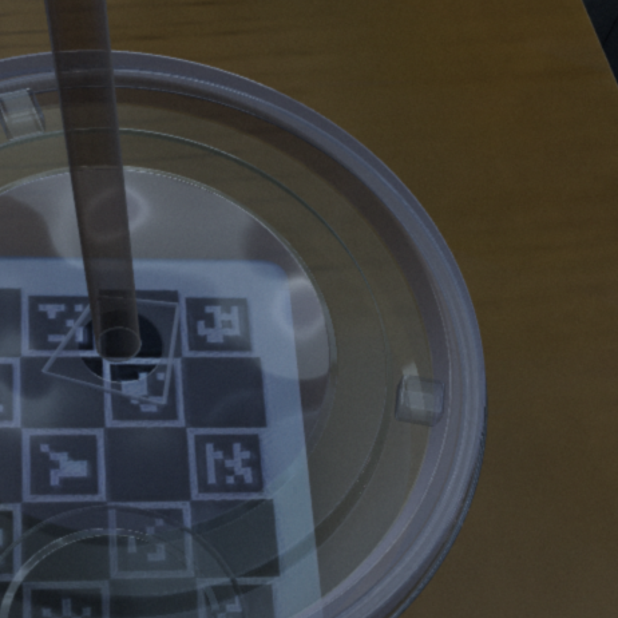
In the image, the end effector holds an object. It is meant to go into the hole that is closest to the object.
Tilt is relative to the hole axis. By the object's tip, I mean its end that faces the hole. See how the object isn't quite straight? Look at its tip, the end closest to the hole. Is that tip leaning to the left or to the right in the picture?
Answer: Right
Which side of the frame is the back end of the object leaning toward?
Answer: Left
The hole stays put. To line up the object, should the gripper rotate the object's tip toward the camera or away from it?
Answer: Rotate the tip 8° away from the camera.
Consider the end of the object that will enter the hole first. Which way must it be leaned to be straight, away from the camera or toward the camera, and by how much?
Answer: Away from the camera, 8°
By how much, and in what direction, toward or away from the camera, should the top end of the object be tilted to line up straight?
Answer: 8° toward the camera
